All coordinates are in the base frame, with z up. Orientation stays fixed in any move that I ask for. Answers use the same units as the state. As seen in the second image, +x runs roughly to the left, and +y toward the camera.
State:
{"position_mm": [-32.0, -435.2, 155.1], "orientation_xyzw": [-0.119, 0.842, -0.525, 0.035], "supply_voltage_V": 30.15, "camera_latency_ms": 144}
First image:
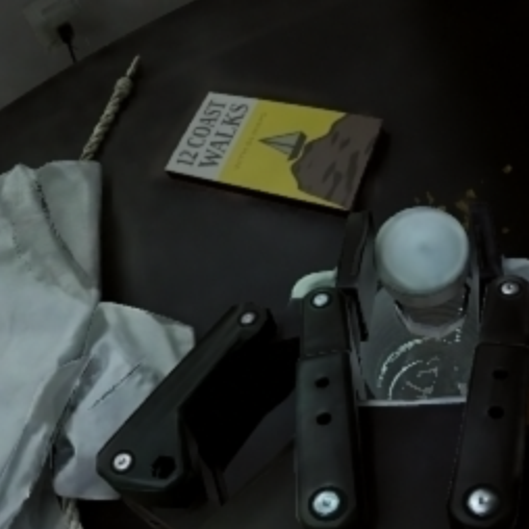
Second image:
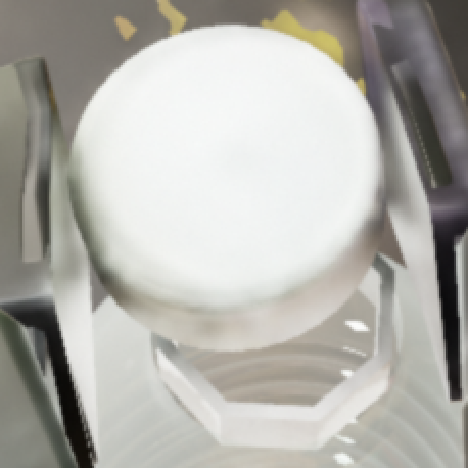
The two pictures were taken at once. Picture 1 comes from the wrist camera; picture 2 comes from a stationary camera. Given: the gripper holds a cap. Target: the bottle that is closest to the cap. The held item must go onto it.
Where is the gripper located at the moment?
[-32.0, -435.2, 155.1]
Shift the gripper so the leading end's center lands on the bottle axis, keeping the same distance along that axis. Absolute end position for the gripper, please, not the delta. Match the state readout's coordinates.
[-36.7, -426.4, 155.1]
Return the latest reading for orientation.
[-0.119, 0.842, -0.525, 0.035]
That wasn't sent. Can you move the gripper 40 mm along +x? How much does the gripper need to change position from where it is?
[40.0, 0.0, 0.0]
